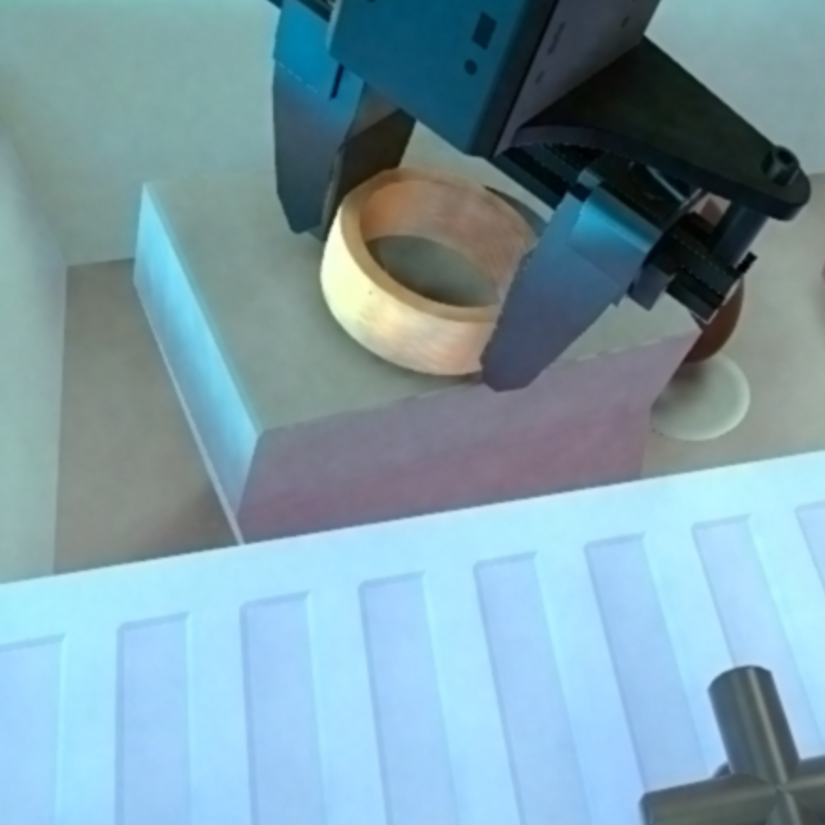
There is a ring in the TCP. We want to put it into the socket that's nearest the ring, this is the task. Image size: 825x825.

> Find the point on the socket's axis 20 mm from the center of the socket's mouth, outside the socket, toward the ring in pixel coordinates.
(507, 186)
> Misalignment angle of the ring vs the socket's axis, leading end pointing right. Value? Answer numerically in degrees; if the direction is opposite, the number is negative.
-1
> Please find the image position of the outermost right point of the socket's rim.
(571, 294)
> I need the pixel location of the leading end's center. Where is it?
(423, 295)
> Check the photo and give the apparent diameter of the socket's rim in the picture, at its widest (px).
205
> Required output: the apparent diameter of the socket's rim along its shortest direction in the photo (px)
142
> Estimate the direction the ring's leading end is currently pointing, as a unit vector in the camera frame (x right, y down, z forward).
[-0.39, 0.61, 0.69]
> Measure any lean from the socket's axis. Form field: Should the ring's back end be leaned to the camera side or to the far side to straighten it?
The back end should be leaned 4° to the camera side.
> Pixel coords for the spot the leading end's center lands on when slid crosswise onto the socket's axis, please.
(480, 249)
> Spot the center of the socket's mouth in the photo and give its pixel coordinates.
(478, 254)
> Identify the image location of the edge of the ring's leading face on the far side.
(449, 234)
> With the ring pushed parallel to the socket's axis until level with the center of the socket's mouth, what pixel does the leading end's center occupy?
(421, 300)
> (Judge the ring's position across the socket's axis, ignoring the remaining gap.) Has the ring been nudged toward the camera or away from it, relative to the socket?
Toward it
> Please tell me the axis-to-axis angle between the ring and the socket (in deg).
4
